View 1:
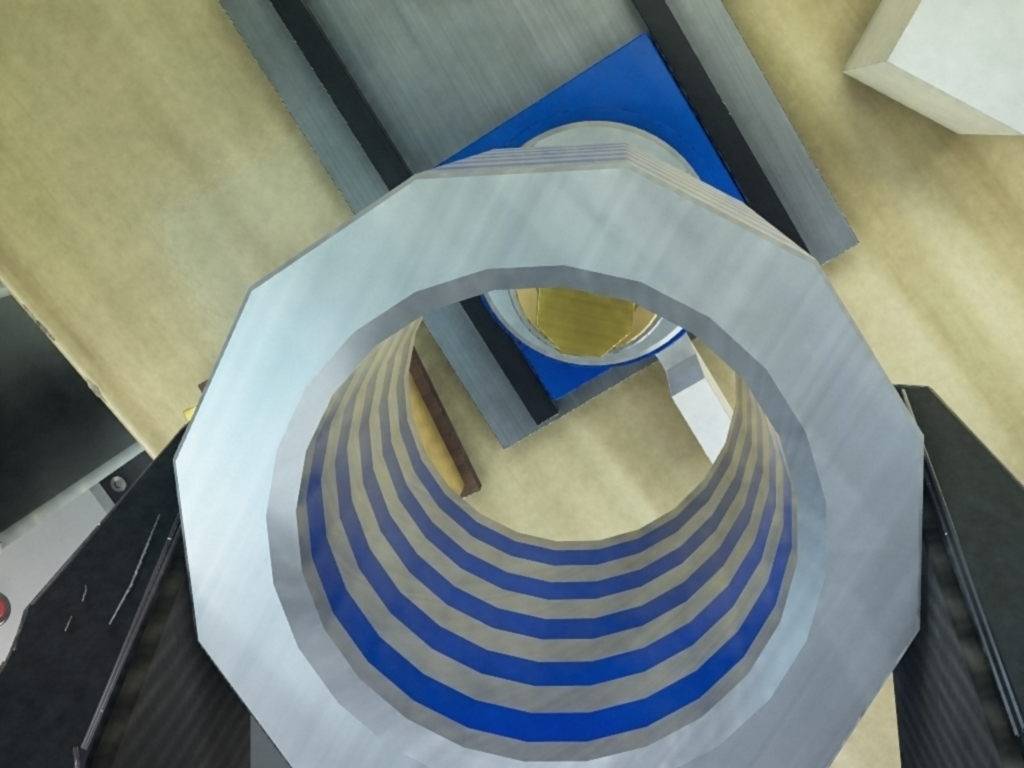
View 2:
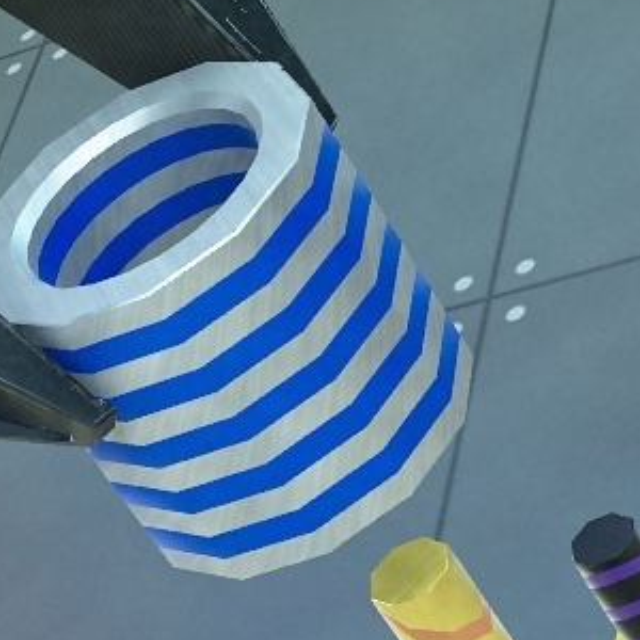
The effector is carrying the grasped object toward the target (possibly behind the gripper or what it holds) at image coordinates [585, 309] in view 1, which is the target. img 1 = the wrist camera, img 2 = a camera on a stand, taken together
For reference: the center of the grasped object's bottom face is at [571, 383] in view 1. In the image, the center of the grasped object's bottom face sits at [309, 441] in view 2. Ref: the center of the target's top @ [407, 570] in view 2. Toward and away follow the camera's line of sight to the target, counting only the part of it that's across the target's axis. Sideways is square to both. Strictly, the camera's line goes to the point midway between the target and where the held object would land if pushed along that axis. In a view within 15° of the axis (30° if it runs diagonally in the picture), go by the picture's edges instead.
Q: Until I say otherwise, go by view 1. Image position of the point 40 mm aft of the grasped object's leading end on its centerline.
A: [545, 522]
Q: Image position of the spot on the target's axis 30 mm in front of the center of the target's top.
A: [578, 359]
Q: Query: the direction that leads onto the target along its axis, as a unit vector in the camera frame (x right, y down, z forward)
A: [0.08, -0.21, 0.97]
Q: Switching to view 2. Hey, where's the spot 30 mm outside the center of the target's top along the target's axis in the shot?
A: [299, 412]
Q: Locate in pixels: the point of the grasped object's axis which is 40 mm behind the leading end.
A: [151, 211]
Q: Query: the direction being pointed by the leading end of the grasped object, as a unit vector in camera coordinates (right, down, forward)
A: [0.45, 0.71, 0.54]
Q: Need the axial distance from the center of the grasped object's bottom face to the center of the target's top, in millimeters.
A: 23.0 mm
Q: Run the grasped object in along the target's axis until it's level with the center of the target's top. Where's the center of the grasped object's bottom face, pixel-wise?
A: [391, 560]
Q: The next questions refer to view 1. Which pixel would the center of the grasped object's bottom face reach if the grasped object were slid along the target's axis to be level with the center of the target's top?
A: [577, 341]
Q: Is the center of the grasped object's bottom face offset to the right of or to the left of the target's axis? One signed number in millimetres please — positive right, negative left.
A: -0.9
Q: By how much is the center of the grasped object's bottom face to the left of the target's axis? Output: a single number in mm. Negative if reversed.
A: 0.9
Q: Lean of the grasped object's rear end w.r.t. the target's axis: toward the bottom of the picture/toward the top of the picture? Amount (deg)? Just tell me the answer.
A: Down, 1°
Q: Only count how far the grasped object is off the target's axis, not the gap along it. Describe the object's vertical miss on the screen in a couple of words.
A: Too far down
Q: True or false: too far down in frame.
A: True
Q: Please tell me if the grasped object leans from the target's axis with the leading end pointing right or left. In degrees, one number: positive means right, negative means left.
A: 1
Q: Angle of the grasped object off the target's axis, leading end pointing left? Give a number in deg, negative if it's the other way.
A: -1
